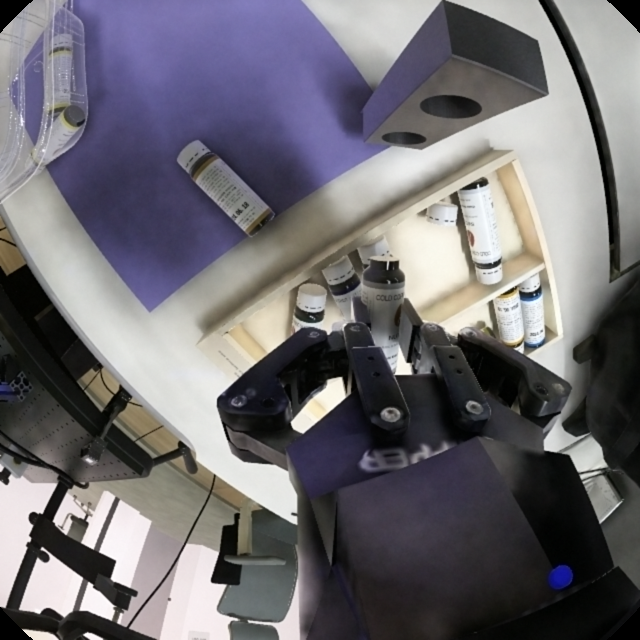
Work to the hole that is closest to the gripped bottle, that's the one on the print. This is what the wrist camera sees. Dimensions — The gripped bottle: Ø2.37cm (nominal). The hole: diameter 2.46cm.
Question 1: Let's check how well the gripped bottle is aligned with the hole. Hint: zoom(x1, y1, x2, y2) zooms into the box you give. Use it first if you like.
zoom(280, 90, 600, 410)
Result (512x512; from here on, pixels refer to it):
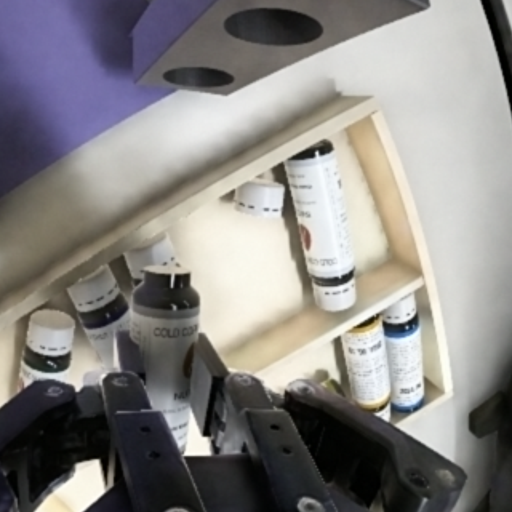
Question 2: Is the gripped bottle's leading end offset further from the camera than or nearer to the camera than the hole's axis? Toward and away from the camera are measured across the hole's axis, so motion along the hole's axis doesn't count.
Nearer
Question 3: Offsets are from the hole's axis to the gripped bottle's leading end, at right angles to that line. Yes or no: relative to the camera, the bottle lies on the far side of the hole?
No
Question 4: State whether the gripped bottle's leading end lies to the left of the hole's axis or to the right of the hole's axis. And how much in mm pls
Left, 9.3 mm
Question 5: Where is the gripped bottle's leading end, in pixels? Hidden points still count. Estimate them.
(167, 269)
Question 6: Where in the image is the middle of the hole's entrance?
(198, 77)
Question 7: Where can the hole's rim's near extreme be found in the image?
(199, 67)
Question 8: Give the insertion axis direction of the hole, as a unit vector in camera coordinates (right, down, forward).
[0.01, -0.95, -0.32]
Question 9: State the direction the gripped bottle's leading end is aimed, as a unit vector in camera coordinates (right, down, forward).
[-0.01, -0.92, -0.38]
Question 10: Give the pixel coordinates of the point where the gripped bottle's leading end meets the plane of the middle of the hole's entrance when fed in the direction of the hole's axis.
(170, 72)
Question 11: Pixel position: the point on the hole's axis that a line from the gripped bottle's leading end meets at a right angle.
(194, 269)
